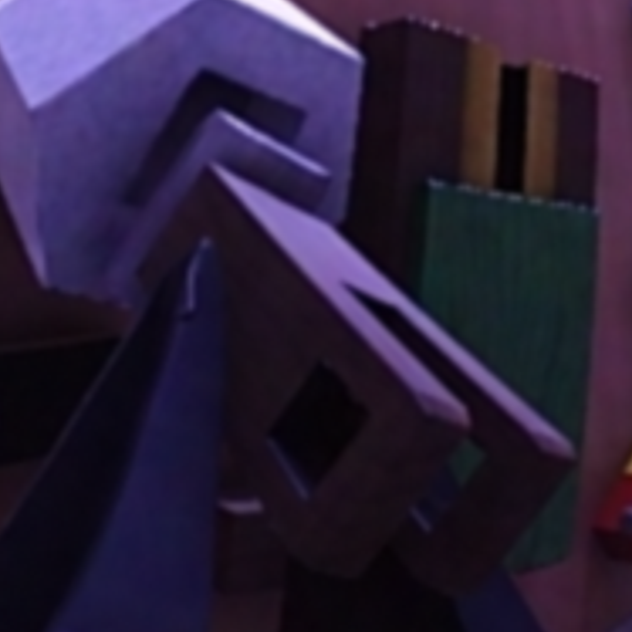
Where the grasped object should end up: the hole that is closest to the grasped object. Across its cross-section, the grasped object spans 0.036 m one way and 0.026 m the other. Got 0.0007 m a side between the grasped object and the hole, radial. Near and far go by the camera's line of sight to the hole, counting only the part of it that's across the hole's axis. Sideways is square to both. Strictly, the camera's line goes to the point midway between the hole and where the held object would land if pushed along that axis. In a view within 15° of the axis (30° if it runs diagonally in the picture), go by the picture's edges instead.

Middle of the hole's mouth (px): (207, 175)
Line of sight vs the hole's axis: 39.9°
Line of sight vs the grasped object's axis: 29.9°
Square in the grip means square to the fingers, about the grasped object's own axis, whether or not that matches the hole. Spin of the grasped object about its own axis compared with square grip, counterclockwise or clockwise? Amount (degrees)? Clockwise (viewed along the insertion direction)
Clockwise, 5.9°
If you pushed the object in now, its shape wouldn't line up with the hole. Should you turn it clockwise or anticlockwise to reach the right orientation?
Turn it anticlockwise.
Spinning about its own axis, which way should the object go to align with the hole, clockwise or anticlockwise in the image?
It should go anticlockwise.
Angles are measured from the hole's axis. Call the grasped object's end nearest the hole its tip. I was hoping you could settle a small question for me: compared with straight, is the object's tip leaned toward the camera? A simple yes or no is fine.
No
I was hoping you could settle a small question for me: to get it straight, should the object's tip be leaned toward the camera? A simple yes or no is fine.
Yes
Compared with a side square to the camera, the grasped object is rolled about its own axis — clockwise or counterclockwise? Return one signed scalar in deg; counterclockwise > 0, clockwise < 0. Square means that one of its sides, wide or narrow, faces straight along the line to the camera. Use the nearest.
23.1
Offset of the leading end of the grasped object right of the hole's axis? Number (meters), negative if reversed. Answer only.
-0.0043
